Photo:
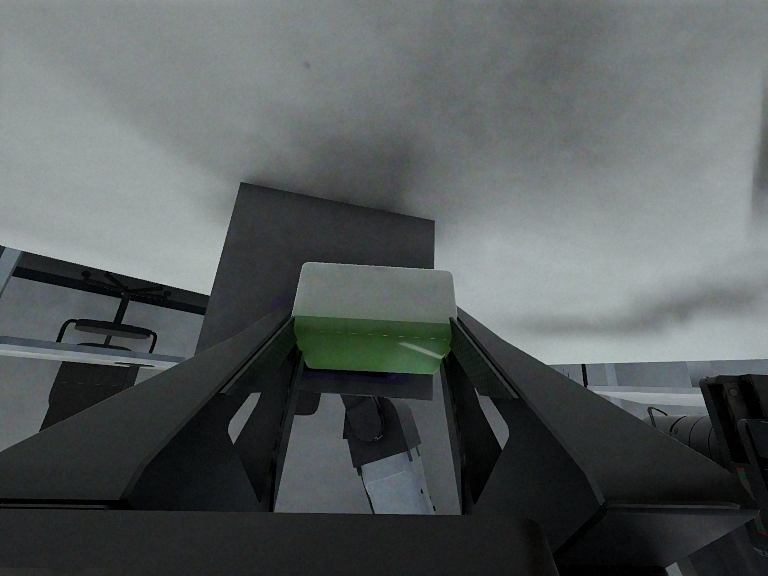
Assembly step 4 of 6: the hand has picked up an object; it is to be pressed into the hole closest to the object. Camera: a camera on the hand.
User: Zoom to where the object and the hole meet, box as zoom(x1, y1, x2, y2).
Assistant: zoom(180, 120, 540, 480)
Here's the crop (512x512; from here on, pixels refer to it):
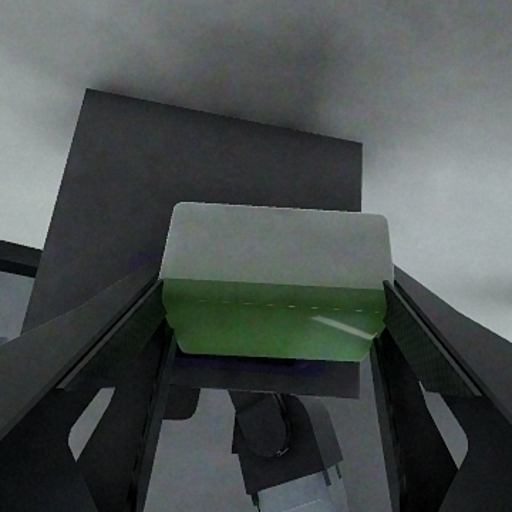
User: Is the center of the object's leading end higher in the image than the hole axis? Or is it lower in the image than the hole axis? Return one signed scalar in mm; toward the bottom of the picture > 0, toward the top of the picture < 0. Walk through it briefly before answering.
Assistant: Leading end at [275, 315], hole at [229, 314]
Gap along the axis ≈ 8.8 mm
Pushed straight in, it lands at [269, 319]
Its miss has a component of 3.5 px toward the bottom of the picture
Scale that way ≈ 3.22 px/mm
Offset = 3.5 / 3.22 = 1.1 mm
Answer: +1.1
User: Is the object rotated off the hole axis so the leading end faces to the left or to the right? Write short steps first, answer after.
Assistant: Leading end at [275, 315]
30 mm back along its center line: [279, 266]
If it were straight, that would be at [302, 296]
The difference has a component of 21.8 px to the left
At about 4.11 px/mm, that's 21.8 / 4.11 = 5.3 mm
Its rear end leans asin(5.3 / 30) = 10° that way, so its leading end points to the right
Answer: right
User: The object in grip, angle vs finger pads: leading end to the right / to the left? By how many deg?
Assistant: 1° left
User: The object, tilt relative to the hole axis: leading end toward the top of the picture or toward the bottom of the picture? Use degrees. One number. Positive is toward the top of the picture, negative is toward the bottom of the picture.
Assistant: -14
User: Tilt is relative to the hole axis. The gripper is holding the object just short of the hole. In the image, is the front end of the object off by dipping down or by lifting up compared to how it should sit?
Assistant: down
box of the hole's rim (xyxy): [131, 260, 314, 368]
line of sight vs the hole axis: 11°
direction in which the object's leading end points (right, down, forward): [-0.06, 0.54, 0.84]
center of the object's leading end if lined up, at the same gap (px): [233, 310]
